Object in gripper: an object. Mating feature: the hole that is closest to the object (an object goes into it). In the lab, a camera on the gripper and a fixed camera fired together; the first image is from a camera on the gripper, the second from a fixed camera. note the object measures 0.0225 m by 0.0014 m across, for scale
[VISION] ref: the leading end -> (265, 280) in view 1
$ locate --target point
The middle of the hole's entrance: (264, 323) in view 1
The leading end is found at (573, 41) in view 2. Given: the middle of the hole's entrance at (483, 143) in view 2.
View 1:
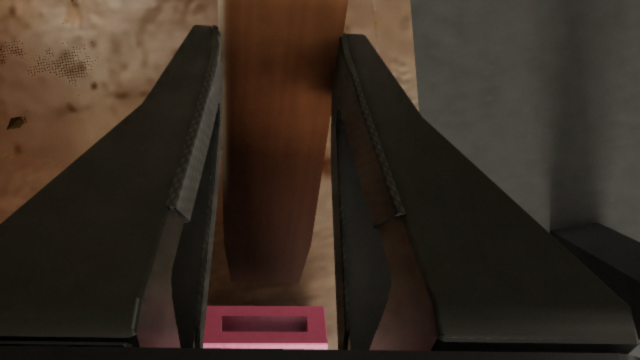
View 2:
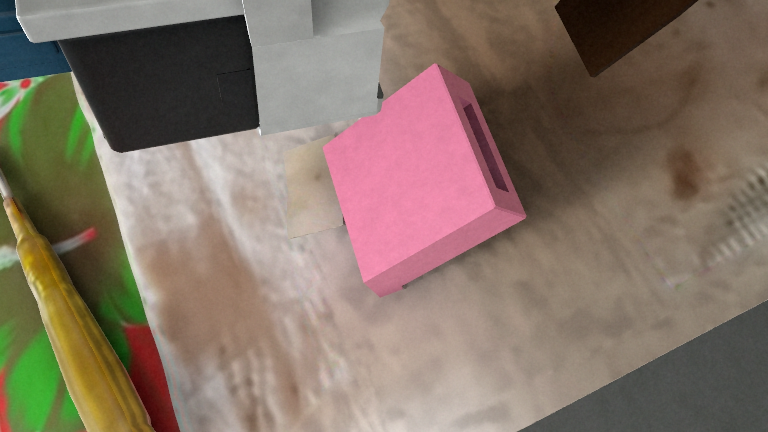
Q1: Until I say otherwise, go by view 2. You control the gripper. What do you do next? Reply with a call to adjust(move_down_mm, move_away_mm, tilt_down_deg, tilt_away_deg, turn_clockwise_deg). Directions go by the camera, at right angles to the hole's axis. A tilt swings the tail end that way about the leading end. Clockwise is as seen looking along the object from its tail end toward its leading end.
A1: adjust(8.1, 13.2, 8, 16, 0)

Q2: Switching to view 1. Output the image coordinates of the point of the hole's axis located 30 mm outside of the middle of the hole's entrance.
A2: (267, 253)

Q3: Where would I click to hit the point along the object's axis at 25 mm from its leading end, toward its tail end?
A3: (268, 231)

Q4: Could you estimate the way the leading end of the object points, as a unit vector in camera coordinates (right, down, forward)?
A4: [-0.09, 0.61, 0.79]

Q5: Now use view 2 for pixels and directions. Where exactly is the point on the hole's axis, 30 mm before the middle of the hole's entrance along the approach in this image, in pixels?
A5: (588, 76)

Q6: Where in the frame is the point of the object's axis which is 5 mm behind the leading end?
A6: (591, 25)

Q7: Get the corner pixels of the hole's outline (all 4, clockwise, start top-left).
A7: (457, 95), (471, 102), (509, 192), (496, 187)

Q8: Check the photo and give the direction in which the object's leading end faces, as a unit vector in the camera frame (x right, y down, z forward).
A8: [-0.52, 0.48, 0.71]

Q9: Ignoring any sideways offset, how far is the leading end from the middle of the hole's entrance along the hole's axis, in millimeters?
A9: 33.3 mm

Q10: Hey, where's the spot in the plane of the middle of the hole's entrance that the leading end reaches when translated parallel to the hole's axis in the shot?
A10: (449, 125)
